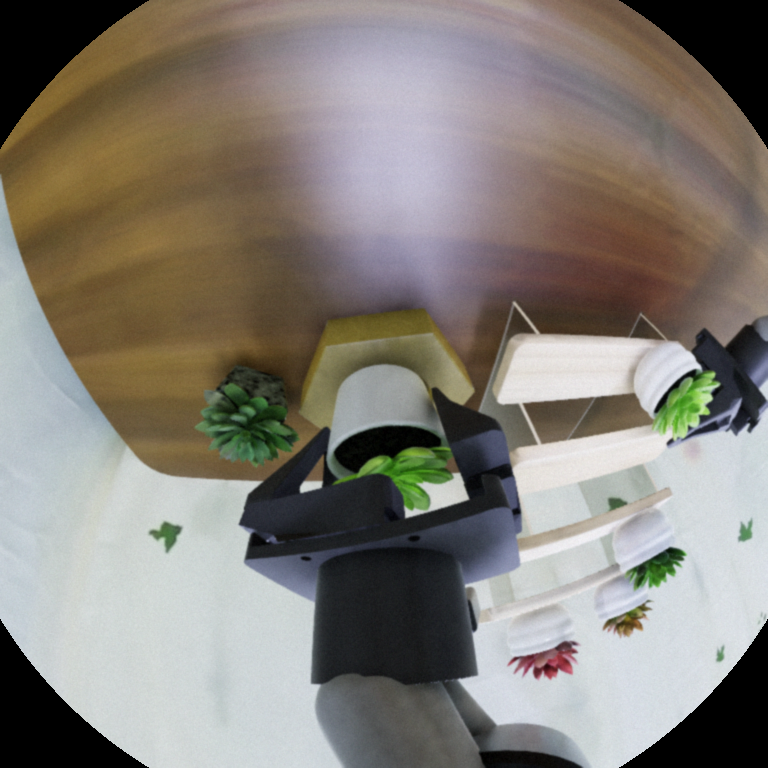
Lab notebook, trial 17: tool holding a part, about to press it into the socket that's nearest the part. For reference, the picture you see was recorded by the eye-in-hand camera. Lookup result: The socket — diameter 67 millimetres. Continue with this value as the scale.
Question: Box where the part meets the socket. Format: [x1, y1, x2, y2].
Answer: [230, 250, 520, 540]
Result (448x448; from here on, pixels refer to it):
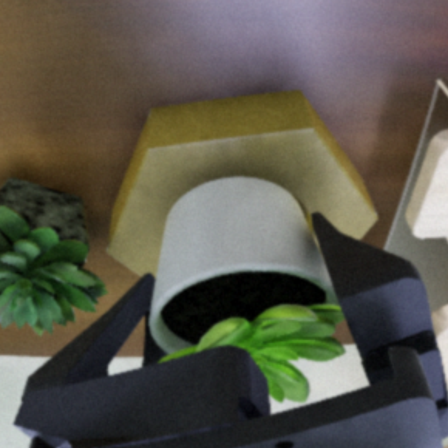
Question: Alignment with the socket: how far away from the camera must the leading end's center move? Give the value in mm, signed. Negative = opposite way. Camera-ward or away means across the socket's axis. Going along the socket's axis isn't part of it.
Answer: 19.2
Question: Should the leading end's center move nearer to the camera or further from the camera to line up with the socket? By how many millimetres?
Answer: Further, 19.2 mm
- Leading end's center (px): (234, 227)
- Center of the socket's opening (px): (243, 237)
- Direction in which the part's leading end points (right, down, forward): [-0.09, -0.69, 0.72]
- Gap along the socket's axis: 10.7 mm
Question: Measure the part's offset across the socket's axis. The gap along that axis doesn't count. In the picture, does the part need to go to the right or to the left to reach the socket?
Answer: It needs to go to the right.
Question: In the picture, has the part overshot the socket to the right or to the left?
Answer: It has overshot to the left.
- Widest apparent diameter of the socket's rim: 140 px
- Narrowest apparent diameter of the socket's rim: 95 px
